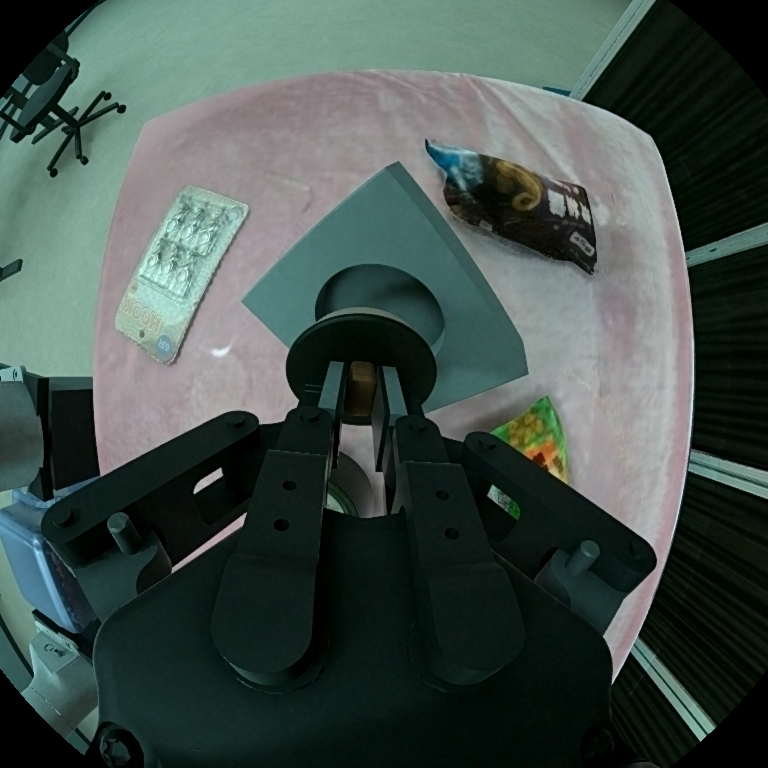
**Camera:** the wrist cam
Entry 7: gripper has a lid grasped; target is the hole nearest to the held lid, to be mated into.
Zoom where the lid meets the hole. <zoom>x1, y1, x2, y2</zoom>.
<zoom>260, 210, 470, 420</zoom>
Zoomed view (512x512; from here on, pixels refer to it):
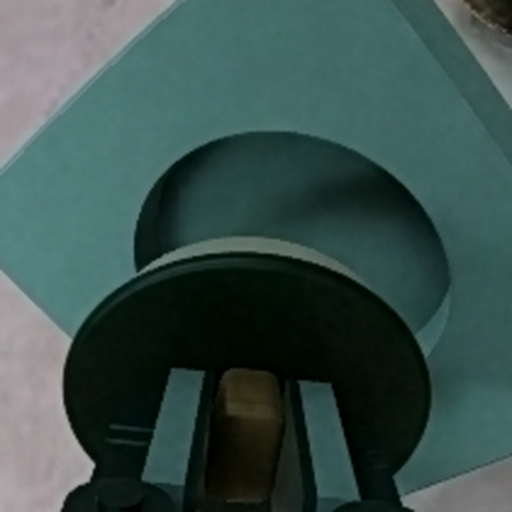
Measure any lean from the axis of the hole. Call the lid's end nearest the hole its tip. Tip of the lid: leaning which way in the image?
Left
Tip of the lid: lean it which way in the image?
Right
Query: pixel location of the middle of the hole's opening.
(286,282)
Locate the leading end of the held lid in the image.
(248,359)
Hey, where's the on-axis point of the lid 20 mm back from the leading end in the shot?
(243,443)
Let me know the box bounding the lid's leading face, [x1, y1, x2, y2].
[103, 234, 395, 458]
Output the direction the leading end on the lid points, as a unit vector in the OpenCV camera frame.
[-0.01, -0.72, 0.70]
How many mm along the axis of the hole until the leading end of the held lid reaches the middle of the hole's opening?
26.5 mm
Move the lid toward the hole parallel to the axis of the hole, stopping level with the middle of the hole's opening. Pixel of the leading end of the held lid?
(284,277)
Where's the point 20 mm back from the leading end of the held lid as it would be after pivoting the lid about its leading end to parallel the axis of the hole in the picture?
(215,438)
